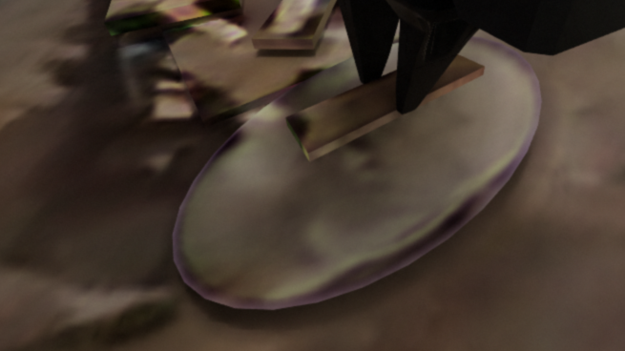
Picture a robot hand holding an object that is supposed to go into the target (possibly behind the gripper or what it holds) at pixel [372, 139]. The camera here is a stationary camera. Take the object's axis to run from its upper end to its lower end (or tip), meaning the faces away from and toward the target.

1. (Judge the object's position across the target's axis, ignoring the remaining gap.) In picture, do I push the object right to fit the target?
No
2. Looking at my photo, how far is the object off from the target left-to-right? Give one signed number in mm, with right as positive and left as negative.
+9 mm
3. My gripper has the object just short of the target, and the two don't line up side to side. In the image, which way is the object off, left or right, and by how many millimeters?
Right, 9 mm
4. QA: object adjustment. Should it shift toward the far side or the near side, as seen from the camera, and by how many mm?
Near side, 7 mm
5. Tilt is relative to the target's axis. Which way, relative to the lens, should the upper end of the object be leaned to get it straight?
Toward the lens
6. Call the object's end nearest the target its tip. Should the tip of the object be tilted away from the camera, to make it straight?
Yes
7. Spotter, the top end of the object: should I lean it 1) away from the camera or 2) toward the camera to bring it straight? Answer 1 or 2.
2
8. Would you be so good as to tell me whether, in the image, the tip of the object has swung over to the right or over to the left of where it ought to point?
It has swung 3° over to the left.
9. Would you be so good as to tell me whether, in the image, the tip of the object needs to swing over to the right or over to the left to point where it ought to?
It needs to swing 3° over to the right.
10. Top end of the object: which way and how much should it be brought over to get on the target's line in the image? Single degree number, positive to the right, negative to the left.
-3°
